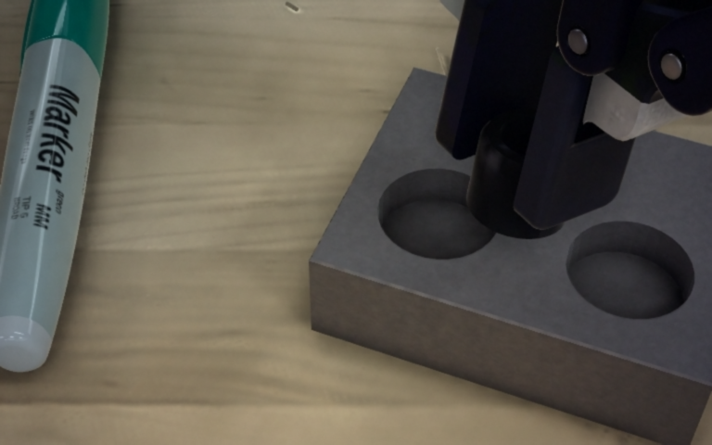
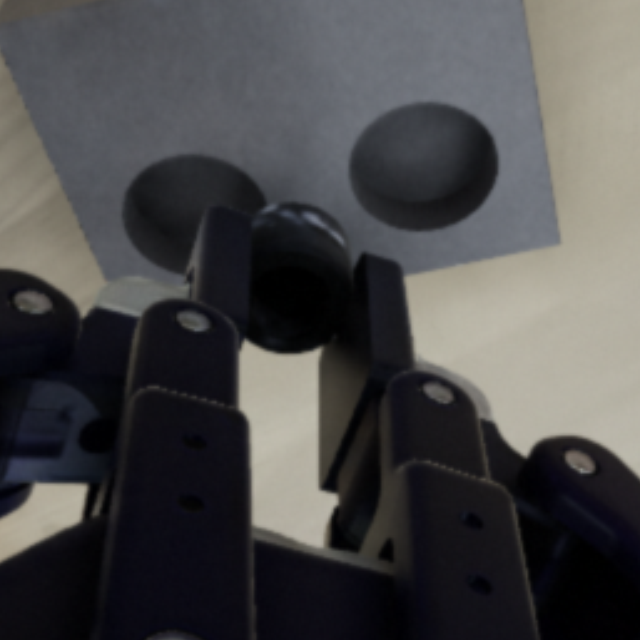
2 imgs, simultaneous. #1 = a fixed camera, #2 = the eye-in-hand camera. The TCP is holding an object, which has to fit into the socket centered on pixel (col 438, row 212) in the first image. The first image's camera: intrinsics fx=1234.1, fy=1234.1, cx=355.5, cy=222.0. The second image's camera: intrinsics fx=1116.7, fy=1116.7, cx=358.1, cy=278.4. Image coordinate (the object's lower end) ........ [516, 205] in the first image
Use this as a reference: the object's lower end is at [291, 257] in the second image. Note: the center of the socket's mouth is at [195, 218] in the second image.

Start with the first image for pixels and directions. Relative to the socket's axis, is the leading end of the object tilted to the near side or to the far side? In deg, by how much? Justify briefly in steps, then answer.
Leading end at [516, 205]
10 mm back along its center line: [526, 166]
If it were straight, that would be at [522, 170]
The difference has a component of 5.2 px to the far side
At about 3.7 px/mm, that's 5.2 / 3.7 = 1.4 mm
Its tail end leans asin(1.4 / 10) = 8° that way, so its leading end points to the near side
Final answer: 8° to the near side

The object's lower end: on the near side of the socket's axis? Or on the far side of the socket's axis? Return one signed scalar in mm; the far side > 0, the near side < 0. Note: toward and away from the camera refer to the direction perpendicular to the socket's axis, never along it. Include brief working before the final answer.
The first image: leading end at [516, 205], socket at [438, 212]
The second image: leading end at [291, 257], socket at [195, 218]
Let g be the gap along the axis, d the offset away from the first image's camera, and s the offset to the right in the first image
s ≈ 15.7 mm
In the first image it looks 2.8 mm out along the axis: 0.67 g + 0.75 d - 0.03 s = 2.8
In the second image it looks 3.7 mm out along the axis: 0.55 g - 0.65 d - 0.53 s = 3.7
Solving: g = 13.1 mm, d = -7.4 mm
Final answer: -7.4

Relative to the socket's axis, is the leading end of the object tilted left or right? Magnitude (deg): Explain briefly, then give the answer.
Leading end at [516, 205]
10 mm back along its center line: [526, 166]
If it were straight, that would be at [522, 170]
The difference has a component of 4.3 px right
At about 5.19 px/mm, that's 4.3 / 5.19 = 0.8 mm
Its tail end leans asin(0.8 / 10) = 5° that way, so its leading end points left
Final answer: 5° left

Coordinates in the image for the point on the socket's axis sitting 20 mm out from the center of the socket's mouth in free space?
[444, 146]

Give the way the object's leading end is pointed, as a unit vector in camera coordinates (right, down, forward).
[-0.11, 0.74, 0.66]

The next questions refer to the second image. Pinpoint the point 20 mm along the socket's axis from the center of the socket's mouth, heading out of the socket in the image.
[184, 284]

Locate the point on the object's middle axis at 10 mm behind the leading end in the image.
[290, 284]

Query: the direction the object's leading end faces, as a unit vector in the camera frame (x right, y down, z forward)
[-0.03, -0.45, 0.89]

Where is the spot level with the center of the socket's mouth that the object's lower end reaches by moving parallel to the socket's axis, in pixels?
[293, 215]

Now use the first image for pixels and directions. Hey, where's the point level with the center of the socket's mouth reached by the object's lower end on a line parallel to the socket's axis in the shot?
[510, 247]

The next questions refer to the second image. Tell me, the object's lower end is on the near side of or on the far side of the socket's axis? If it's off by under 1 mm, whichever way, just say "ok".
near side
